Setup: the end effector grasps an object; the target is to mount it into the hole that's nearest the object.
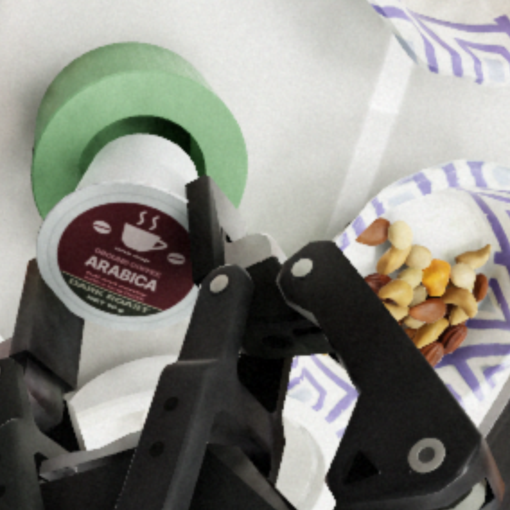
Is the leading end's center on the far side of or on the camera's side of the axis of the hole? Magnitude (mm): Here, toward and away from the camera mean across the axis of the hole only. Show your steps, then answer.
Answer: Leading end at x=143, y=182, hole at x=141, y=177
Gap along the axis ≈ 3.8 mm
Pushed straight in, it lands at x=142, y=177
Its miss has a component of 0.1 px away from the camera
Scale that way ≈ 2.74 px/mm
Offset = 0.1 / 2.74 = 0.0 mm
So: 0.0 mm

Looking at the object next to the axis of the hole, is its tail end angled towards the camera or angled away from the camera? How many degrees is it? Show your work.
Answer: Leading end at x=143, y=182
30 mm back along its center line: x=133, y=233
If it were straight, that would be at x=155, y=225
The difference has a component of 3.5 px away from the camera
At about 3.04 px/mm, that's 3.5 / 3.04 = 1.2 mm
Its tail end leans asin(1.2 / 30) = 2° that way, so its leading end points towards the camera
So: 2° away

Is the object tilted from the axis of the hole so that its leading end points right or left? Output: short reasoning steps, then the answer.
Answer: Leading end at x=143, y=182
30 mm back along its center line: x=133, y=233
If it were straight, that would be at x=155, y=225
The difference has a component of 23.5 px left
At about 3.5 px/mm, that's 23.5 / 3.5 = 6.7 mm
Its tail end leans asin(6.7 / 30) = 13° that way, so its leading end points right
So: right
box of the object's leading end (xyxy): [88, 132, 198, 228]
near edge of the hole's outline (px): x=124, y=117
